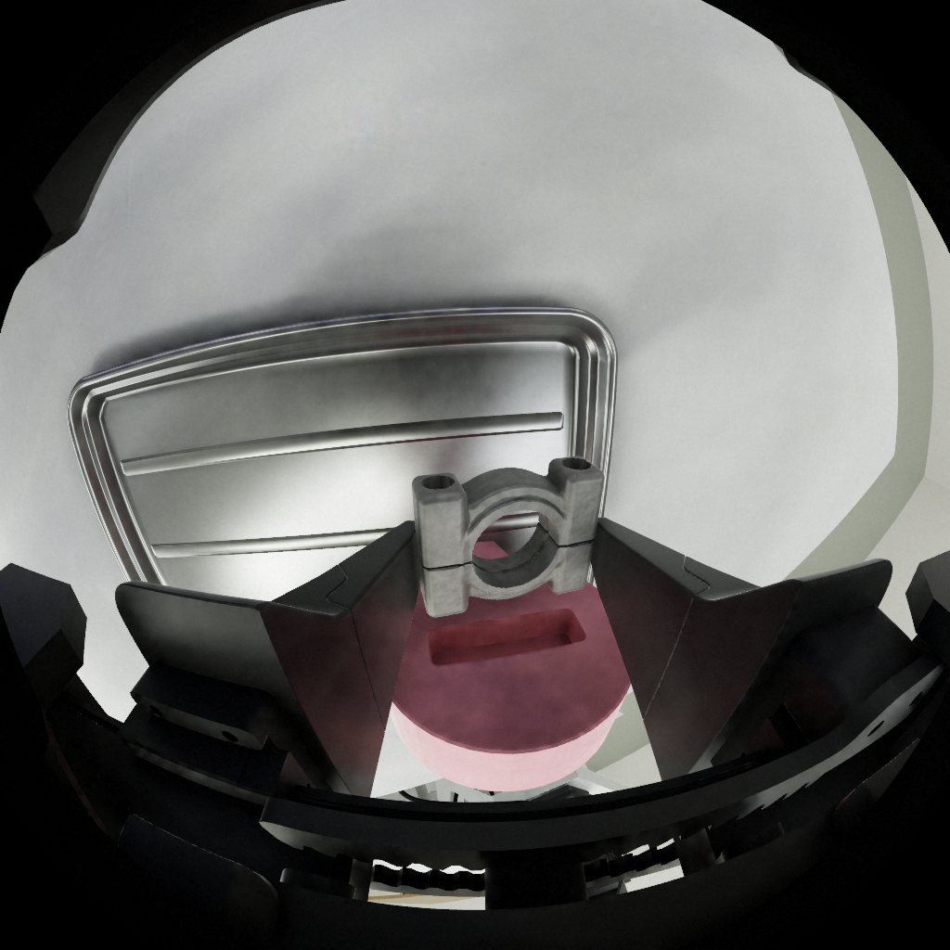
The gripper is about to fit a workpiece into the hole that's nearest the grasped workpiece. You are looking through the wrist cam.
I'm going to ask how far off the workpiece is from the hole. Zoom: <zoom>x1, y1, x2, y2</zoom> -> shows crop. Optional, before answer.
<zoom>350, 370, 670, 690</zoom>
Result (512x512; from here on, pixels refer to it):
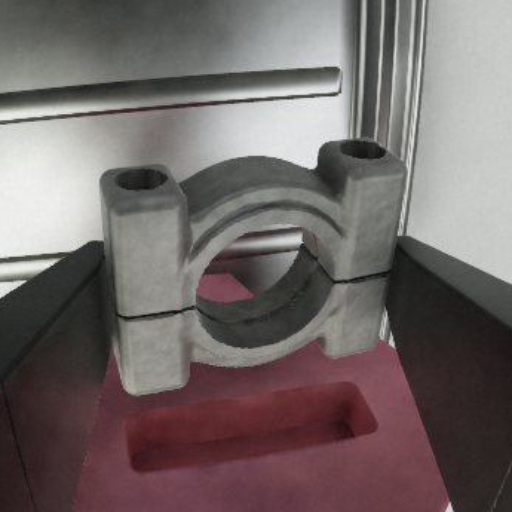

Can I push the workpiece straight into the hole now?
Not yet. Turn the workpiece 5° clockwise, as seen from its tail end. Then push it straight in.

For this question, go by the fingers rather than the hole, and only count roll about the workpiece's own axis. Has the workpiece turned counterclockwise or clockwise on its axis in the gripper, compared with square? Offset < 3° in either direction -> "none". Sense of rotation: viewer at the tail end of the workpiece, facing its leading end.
Counterclockwise
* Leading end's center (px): (250, 356)
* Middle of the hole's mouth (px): (251, 424)
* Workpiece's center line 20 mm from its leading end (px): (255, 266)
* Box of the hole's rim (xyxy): [122, 377, 382, 474]
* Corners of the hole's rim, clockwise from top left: (122, 411), (352, 377), (382, 430), (130, 474)
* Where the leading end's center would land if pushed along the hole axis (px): (246, 426)
